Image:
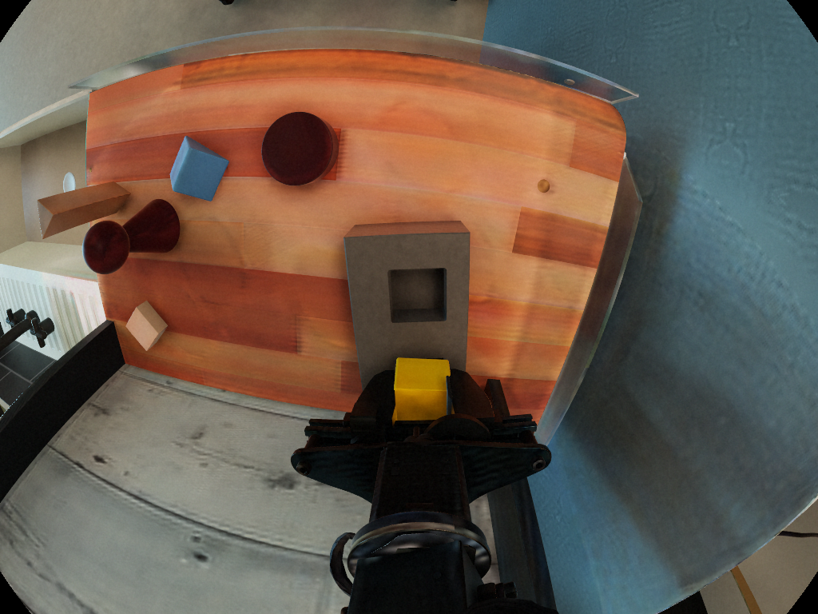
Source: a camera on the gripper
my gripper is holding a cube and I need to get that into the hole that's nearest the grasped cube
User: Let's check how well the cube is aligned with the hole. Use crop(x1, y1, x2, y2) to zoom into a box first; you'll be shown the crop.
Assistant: crop(370, 320, 480, 430)
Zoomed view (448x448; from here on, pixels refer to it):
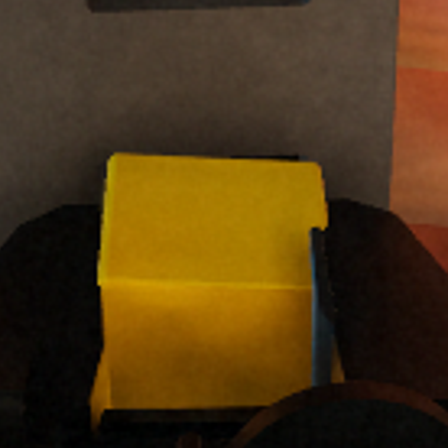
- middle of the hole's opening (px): (206, 243)
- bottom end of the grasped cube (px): (208, 239)
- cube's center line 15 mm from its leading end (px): (209, 308)
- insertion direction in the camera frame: [0.01, -0.41, 0.91]
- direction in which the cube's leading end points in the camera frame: [0.02, -0.42, 0.91]
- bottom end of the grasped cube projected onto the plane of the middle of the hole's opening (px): (207, 218)
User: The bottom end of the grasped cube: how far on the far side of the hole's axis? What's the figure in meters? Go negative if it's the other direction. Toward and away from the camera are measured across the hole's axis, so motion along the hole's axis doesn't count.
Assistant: -0.004
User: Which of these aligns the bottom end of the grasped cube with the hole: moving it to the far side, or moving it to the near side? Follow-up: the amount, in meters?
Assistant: 0.004 m to the far side
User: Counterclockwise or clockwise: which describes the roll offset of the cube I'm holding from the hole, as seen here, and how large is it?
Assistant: Clockwise, 5°.
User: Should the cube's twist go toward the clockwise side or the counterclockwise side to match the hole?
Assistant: counterclockwise
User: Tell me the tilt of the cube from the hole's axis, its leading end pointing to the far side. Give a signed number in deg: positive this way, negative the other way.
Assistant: 0
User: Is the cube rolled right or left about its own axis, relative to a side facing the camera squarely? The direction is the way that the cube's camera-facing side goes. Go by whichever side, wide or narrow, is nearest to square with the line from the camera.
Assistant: right
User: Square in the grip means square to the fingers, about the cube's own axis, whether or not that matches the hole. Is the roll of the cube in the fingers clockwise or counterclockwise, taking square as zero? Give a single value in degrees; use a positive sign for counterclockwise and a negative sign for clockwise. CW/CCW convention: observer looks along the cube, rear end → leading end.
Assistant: -5
